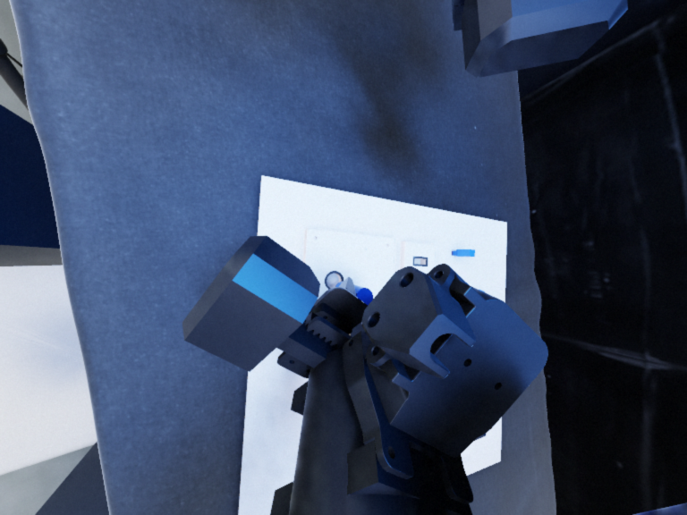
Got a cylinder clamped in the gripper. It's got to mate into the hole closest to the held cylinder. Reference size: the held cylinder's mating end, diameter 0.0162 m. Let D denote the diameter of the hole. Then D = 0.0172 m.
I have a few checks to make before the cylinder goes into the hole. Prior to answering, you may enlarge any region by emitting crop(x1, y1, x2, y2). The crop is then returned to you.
crop(290, 230, 390, 330)
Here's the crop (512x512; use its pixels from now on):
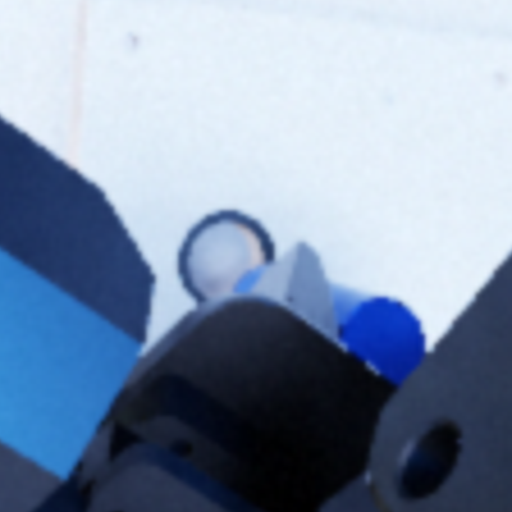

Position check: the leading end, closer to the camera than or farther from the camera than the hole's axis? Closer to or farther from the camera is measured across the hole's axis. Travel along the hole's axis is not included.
farther

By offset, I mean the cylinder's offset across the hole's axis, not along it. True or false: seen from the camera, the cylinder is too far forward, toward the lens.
False

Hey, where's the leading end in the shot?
x=265, y=304

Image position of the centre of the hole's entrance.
x=227, y=261

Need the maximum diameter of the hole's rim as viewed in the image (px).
81 px

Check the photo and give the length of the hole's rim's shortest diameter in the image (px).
75 px

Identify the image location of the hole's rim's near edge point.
x=190, y=251

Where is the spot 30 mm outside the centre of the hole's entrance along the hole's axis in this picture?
x=282, y=275

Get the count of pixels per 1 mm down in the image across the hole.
4.7

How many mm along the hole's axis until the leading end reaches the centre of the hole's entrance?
Can't tell exactly from this far: roughly 16 to 41 mm. A closer look would settle it.

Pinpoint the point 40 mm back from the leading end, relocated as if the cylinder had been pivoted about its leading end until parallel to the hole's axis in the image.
x=356, y=333

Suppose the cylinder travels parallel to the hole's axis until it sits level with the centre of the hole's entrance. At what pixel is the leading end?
x=231, y=294

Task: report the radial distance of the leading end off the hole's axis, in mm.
7.0 mm

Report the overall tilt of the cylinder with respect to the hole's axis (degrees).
1°
